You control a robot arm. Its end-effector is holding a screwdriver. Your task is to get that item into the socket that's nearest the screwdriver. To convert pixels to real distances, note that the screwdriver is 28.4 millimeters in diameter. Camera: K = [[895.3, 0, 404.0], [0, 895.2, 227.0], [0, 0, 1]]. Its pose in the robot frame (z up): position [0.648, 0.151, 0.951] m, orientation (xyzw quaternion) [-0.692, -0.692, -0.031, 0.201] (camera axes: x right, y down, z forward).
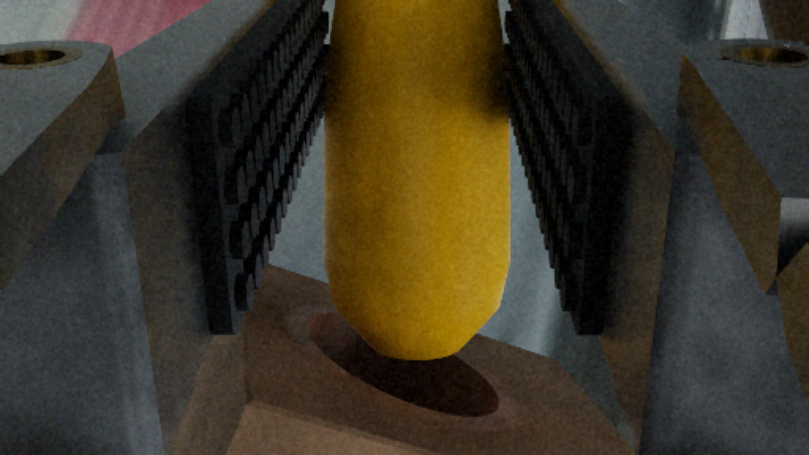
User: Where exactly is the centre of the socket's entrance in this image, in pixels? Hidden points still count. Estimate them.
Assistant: (404, 361)
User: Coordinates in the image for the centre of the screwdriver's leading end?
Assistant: (417, 344)
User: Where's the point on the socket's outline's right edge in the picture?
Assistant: (499, 403)
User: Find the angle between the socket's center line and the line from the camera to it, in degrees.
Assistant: 72 deg
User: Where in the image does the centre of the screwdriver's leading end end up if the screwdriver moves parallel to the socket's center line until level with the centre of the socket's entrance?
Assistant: (405, 370)
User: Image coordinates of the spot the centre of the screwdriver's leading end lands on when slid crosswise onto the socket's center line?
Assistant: (415, 335)
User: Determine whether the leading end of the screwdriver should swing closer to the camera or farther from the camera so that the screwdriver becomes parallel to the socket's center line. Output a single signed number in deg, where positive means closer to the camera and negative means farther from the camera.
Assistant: 5
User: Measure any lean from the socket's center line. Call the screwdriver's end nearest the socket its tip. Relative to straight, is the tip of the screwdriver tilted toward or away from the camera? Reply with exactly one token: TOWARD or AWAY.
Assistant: AWAY
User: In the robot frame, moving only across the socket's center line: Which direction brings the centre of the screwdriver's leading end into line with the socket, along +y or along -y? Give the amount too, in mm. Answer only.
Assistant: +y, 1.0 mm
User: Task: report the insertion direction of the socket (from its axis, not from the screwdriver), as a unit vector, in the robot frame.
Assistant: [0.82, -0.27, -0.50]
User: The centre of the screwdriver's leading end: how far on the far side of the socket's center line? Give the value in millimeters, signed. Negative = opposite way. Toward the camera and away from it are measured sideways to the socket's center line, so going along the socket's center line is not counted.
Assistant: -4.0
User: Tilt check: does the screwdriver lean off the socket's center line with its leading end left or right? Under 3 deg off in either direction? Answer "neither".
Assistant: Right
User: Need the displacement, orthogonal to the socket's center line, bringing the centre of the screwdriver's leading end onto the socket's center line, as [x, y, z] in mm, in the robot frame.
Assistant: [-1.8, 1.0, -3.5]
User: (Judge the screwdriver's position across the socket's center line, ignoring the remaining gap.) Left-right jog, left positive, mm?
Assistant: 0.8 mm
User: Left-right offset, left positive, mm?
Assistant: -0.8 mm
